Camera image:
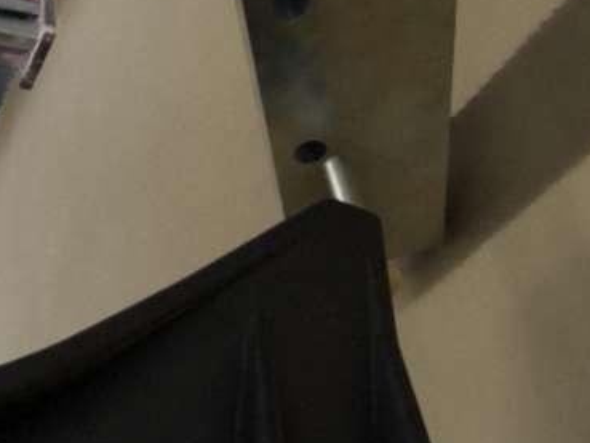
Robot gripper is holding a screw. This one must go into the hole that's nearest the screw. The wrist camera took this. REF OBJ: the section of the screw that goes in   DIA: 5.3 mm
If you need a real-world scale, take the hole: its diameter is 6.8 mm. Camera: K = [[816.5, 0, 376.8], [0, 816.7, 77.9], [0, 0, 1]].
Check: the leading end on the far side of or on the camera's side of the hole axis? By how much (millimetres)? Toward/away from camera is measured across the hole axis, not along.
camera's side, 0.6 mm
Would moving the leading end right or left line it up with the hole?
left
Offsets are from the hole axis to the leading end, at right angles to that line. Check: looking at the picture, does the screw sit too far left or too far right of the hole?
Too far right
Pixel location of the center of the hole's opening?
(310, 152)
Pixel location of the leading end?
(334, 161)
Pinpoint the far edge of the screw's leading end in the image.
(335, 166)
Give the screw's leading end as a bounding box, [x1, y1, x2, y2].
[321, 153, 346, 168]
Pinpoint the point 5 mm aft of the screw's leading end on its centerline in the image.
(341, 182)
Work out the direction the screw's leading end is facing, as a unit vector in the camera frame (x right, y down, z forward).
[-0.32, -0.79, 0.52]
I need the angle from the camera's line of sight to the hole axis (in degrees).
52°
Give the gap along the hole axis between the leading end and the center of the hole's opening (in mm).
4.5 mm
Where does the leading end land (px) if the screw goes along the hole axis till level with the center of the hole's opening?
(328, 144)
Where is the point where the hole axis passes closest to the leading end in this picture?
(315, 169)
